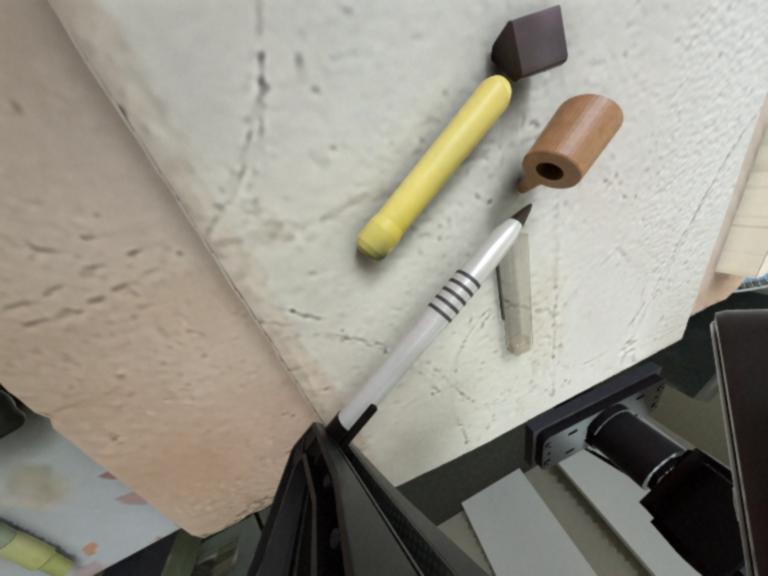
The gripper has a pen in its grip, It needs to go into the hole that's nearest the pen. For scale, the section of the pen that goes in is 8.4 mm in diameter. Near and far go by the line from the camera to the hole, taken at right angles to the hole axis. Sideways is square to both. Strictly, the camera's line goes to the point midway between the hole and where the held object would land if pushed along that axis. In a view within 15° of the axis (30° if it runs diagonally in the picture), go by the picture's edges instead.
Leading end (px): (531, 204)
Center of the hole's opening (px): (549, 171)
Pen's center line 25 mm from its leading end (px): (488, 255)
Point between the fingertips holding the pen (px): (320, 442)
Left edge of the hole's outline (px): (536, 166)
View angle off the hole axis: 61 deg
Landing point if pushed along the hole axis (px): (553, 173)
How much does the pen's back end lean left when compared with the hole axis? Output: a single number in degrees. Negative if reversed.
4
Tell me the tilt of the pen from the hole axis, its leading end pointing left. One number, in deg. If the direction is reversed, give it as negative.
-4
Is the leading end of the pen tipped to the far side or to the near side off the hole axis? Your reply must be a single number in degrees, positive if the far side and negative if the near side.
11
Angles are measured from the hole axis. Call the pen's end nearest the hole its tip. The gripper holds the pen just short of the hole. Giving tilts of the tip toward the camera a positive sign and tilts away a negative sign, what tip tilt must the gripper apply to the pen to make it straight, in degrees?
+11°
